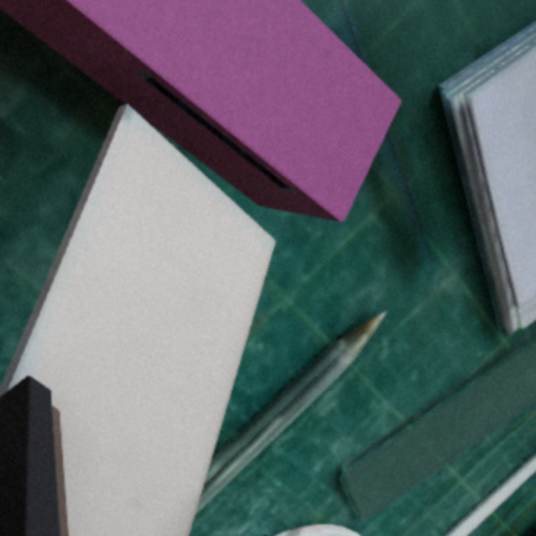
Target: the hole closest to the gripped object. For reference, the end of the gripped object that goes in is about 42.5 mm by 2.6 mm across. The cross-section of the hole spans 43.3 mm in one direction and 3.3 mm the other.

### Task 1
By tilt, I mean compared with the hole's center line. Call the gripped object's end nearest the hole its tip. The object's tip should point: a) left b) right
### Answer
b

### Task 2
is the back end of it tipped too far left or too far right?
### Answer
right

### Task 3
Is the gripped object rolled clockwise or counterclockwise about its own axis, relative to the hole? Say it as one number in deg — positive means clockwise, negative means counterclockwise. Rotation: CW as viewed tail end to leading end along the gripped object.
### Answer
-3

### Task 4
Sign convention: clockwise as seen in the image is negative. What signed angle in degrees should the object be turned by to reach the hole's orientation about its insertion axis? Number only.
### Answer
-3

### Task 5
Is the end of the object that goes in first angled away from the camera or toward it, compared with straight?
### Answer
away

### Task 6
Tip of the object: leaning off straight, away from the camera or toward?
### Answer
Away

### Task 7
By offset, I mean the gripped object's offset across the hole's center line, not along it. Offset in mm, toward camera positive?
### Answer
11 mm

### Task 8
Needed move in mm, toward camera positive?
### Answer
-11 mm
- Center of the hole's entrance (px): (220,136)
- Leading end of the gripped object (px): (202,174)
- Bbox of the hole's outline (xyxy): [142, 77, 291, 188]
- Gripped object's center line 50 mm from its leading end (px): (113,425)
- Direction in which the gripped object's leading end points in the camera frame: [0.35, -0.79, 0.50]
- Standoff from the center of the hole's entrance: 12 mm
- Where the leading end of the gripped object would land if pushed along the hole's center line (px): (229,121)
